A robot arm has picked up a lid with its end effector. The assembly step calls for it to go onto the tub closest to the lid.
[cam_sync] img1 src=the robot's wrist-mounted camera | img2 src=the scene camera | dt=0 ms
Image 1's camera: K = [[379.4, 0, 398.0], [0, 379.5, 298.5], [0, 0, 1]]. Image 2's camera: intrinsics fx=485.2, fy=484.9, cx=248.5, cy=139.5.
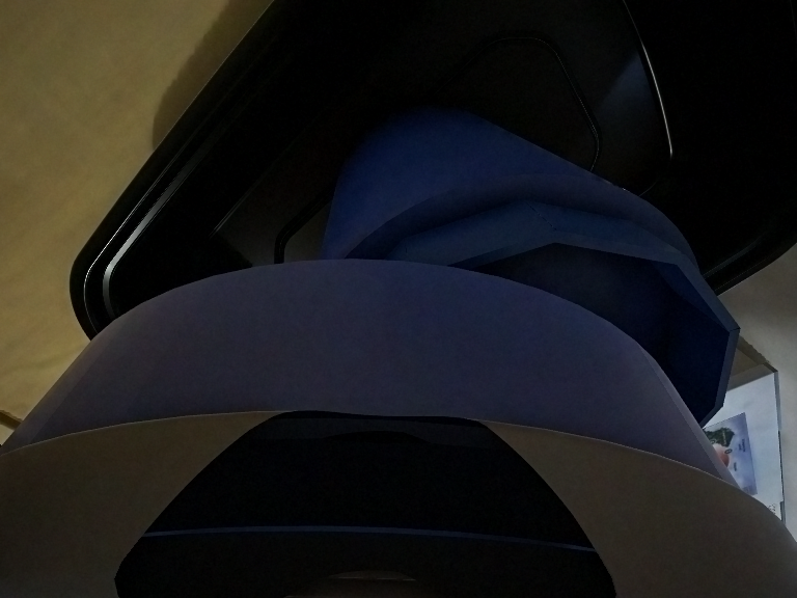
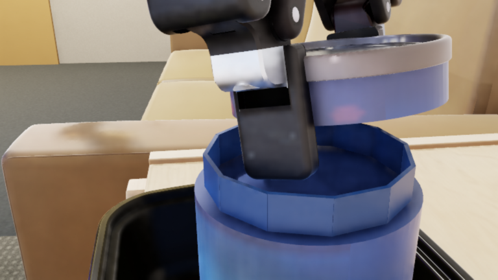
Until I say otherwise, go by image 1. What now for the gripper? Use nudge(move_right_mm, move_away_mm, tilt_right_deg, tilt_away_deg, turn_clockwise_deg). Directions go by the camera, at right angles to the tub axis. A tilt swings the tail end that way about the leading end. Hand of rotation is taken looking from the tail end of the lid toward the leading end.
nudge(22.5, 6.2, 7, -7, 0)
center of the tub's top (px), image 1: x=521, y=426
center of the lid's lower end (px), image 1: x=376, y=483
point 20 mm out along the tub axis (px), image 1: x=582, y=567
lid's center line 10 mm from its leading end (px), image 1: x=371, y=572
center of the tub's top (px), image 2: x=307, y=148
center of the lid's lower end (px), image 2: x=335, y=102
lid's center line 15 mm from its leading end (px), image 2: x=333, y=59
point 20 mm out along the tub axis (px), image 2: x=310, y=87
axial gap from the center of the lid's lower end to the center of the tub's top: 8.8 mm
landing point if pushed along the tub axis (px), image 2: x=334, y=125
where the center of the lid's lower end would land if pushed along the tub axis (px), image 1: x=375, y=430
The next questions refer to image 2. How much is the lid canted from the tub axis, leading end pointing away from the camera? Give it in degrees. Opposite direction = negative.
-7
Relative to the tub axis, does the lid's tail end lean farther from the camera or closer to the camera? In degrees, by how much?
farther, 7°
